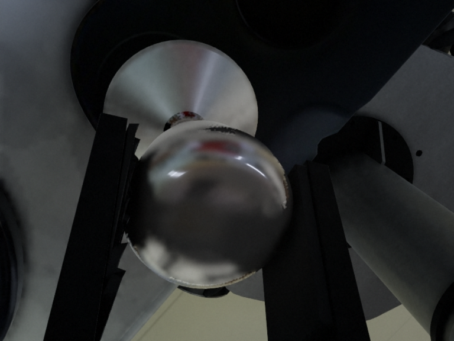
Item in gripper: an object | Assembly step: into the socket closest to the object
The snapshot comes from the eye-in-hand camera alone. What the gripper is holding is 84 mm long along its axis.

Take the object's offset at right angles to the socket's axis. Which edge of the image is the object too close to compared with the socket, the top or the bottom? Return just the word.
top
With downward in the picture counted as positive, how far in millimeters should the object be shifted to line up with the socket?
+9.0 mm
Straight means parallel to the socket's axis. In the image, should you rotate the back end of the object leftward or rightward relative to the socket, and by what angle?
Rightward, 2°
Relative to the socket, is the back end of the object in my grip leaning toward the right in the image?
No
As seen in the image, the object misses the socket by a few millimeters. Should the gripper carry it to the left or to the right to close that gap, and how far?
To the left, 2.9 mm
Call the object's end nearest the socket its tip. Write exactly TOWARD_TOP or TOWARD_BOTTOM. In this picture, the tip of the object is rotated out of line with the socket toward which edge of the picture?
TOWARD_TOP
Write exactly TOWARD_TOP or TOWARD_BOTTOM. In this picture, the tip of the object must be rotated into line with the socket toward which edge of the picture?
TOWARD_BOTTOM
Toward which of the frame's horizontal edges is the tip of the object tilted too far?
Toward the top edge
